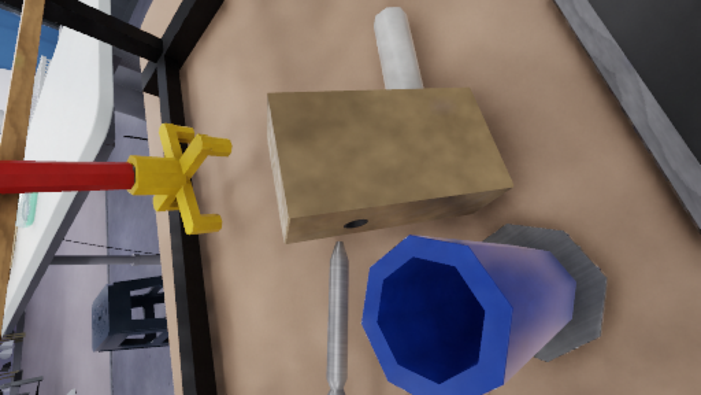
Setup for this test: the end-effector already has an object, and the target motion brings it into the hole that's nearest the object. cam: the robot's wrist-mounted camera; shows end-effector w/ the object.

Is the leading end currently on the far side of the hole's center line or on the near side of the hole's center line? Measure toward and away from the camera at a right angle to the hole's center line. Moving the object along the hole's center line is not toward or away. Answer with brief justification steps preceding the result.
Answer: Leading end at (339, 241), hole at (355, 223)
Gap along the axis ≈ 3.1 mm
Pushed straight in, it lands at (337, 234)
Its miss has a component of 5.5 px to the far side
Scale that way ≈ 0.75 px/mm
Offset = 5.5 / 0.75 = 7.3 mm
So: Far side
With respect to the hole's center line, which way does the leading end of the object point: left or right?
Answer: Right
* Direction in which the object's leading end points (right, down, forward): [0.01, -0.95, 0.32]
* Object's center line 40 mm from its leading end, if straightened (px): (365, 358)
